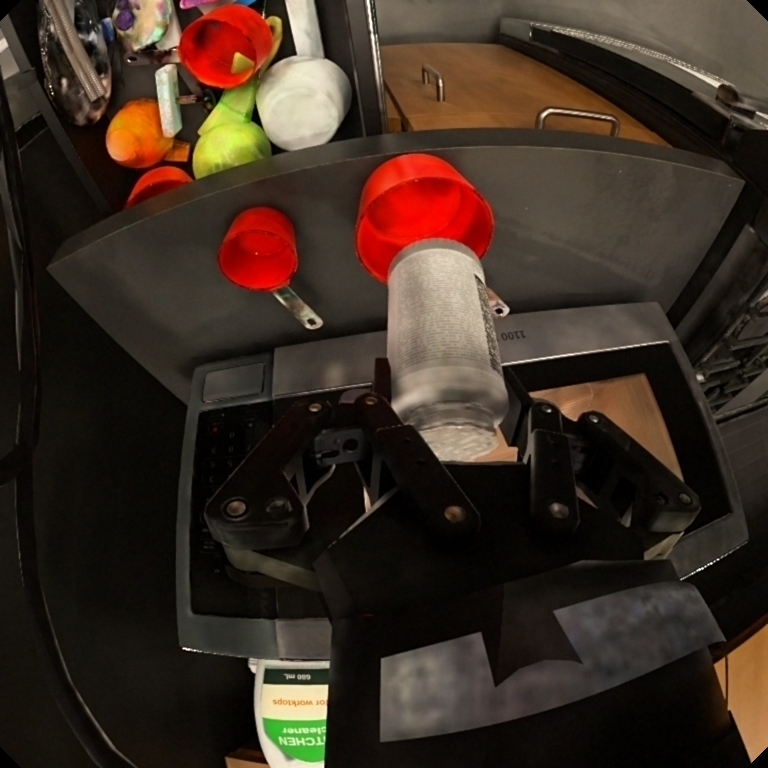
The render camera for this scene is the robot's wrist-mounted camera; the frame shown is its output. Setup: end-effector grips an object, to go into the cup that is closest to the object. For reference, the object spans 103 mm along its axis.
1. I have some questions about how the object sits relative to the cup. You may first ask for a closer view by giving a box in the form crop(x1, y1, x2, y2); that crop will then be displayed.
crop(170, 30, 630, 490)
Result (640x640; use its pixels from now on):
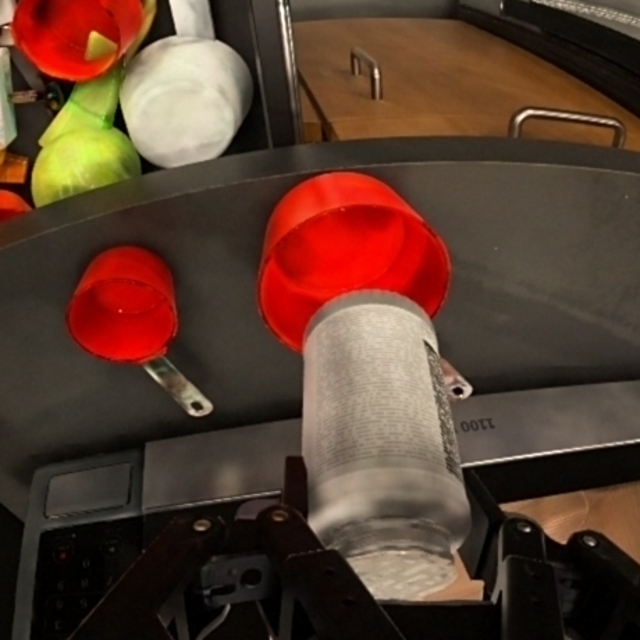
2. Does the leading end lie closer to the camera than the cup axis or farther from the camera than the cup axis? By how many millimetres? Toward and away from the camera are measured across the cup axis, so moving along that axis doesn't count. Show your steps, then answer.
Leading end at (368,337), cup at (356,291)
Gap along the axis ≈ 39.3 mm
Pushed straight in, it lands at (350,279)
Its miss has a component of 12.9 px closer to the camera
Scale that way ≈ 1.65 px/mm
Offset = 12.9 / 1.65 = 7.8 mm
=> 7.8 mm closer
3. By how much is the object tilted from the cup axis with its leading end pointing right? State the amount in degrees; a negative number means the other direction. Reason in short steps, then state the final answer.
Leading end at (368,337)
50 mm back along its center line: (378,435)
If it were straight, that would be at (397,436)
The difference has a component of 18.0 px left
At about 2.89 px/mm, that's 18.0 / 2.89 = 6.2 mm
Its rear end leans asin(6.2 / 50) = 7° that way, so its leading end points right
=> 7
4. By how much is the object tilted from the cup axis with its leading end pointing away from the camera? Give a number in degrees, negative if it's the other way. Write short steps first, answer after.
Leading end at (368,337)
50 mm back along its center line: (378,435)
If it were straight, that would be at (397,436)
The difference has a component of 5.5 px closer to the camera
At about 1.61 px/mm, that's 5.5 / 1.61 = 3.4 mm
Its rear end leans asin(3.4 / 50) = 4° that way, so its leading end points farther from the camera
=> 4
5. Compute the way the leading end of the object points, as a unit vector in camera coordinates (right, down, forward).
[0.02, -0.86, 0.51]
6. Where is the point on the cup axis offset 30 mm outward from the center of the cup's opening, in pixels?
(369,334)
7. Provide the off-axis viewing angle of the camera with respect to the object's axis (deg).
42
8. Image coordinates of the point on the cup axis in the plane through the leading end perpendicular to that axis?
(374,349)
